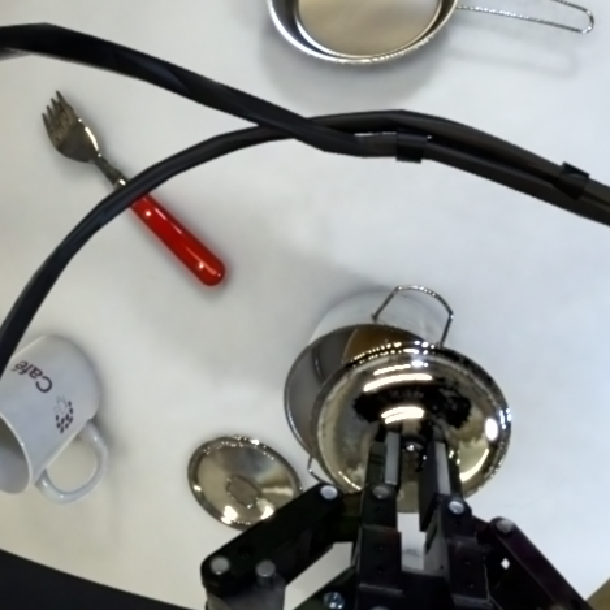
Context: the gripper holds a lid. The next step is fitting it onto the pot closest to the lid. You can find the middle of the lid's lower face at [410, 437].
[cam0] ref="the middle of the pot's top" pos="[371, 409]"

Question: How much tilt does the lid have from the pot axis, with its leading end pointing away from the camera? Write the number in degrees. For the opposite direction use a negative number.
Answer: 1
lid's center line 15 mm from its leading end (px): [410, 455]
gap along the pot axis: 28.7 mm
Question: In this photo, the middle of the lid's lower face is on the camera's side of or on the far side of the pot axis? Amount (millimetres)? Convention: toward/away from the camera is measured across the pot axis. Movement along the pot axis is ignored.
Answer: camera's side, 3.2 mm
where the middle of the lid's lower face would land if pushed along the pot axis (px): [410, 406]
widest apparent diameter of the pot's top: 180 px
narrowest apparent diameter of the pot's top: 156 px
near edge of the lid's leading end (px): [421, 342]
